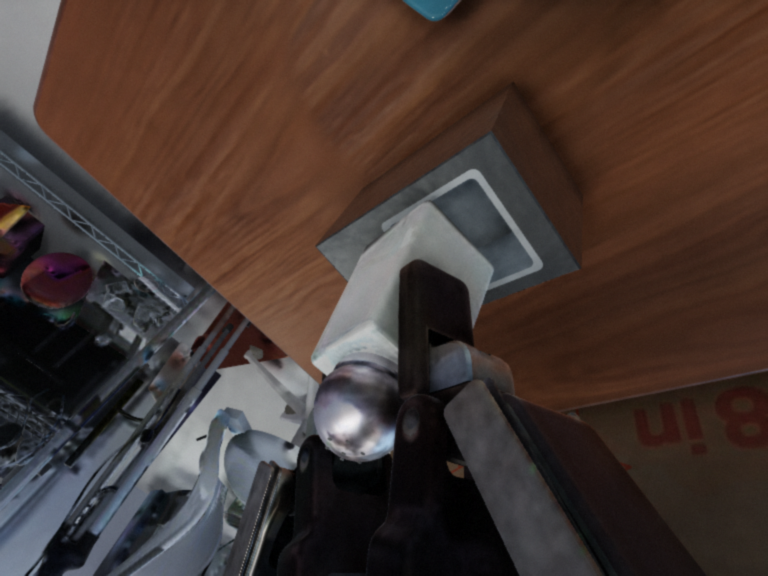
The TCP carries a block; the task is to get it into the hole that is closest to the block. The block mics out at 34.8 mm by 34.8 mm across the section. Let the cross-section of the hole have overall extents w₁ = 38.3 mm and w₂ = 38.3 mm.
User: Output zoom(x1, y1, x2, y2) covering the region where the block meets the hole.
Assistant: zoom(250, 30, 640, 420)
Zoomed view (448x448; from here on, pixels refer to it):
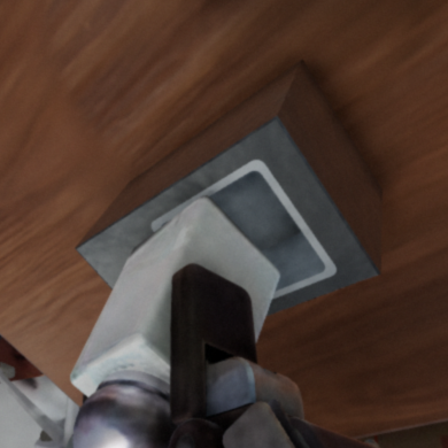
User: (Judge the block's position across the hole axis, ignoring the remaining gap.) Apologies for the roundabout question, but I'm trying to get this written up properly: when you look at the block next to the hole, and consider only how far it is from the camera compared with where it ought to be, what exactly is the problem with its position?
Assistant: It's too far from the camera
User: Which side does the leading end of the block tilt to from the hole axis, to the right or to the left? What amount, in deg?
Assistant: 1 degree left
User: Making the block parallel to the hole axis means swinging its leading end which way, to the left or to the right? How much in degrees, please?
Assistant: 1 degree right
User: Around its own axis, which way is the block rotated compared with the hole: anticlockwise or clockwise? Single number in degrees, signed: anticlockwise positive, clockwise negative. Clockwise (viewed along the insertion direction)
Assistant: 6
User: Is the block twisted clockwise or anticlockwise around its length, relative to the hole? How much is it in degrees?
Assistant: 6 degrees anticlockwise
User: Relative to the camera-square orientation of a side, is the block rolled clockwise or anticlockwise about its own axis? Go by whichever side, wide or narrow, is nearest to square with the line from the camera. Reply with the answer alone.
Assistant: Clockwise
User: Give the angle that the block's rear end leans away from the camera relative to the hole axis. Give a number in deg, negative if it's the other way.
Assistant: 1
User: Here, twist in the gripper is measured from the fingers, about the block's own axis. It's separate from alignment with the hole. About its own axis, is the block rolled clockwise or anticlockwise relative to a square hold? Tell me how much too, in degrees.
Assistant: 1 degree clockwise
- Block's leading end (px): [204, 259]
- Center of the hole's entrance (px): [239, 247]
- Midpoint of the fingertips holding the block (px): [163, 310]
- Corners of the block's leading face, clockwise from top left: [132, 247], [206, 190], [283, 272], [203, 316]
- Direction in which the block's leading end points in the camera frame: [0.32, -0.63, 0.71]
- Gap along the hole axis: 4 mm
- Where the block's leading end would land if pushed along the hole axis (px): [208, 252]
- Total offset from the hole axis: 11 mm
